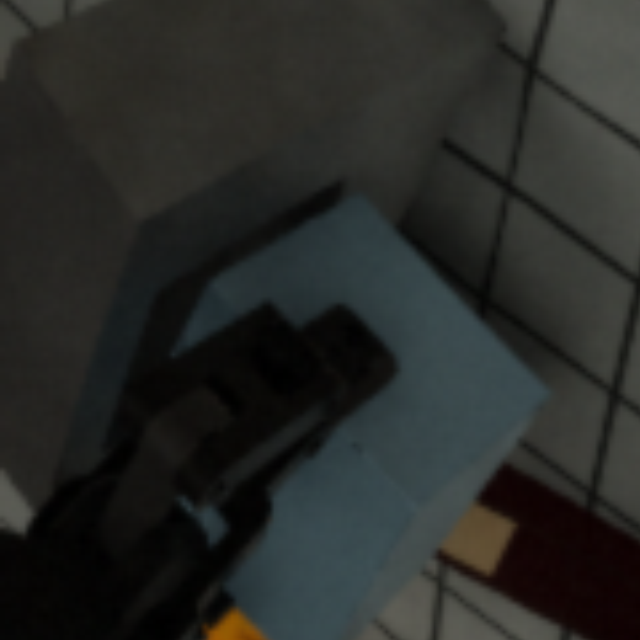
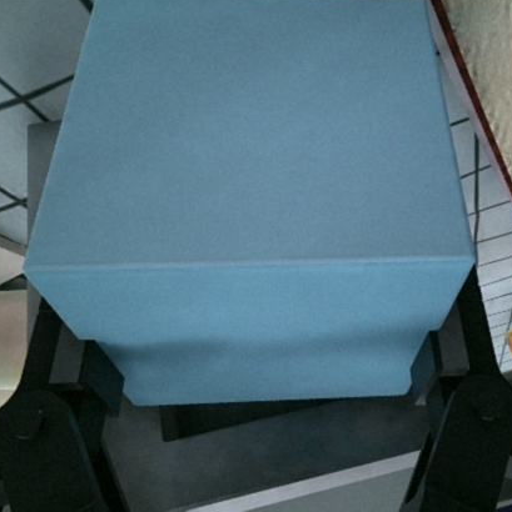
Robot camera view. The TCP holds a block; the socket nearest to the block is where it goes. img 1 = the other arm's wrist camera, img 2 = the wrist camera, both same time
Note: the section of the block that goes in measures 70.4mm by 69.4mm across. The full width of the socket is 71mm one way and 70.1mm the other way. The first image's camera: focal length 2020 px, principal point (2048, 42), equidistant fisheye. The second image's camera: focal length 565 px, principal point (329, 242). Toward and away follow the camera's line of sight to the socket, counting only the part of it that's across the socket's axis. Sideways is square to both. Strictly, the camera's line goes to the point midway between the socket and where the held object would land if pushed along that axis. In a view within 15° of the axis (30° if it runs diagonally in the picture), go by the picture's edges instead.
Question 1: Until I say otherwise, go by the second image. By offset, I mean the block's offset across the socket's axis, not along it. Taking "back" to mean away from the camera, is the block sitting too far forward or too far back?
too far back

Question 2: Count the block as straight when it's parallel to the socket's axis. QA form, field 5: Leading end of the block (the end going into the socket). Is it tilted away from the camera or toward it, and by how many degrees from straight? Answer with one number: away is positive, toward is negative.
-4°

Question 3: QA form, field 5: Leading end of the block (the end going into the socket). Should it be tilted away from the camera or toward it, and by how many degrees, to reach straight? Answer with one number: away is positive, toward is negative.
4°

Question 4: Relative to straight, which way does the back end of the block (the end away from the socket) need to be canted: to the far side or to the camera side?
Camera side

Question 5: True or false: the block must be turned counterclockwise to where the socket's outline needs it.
True
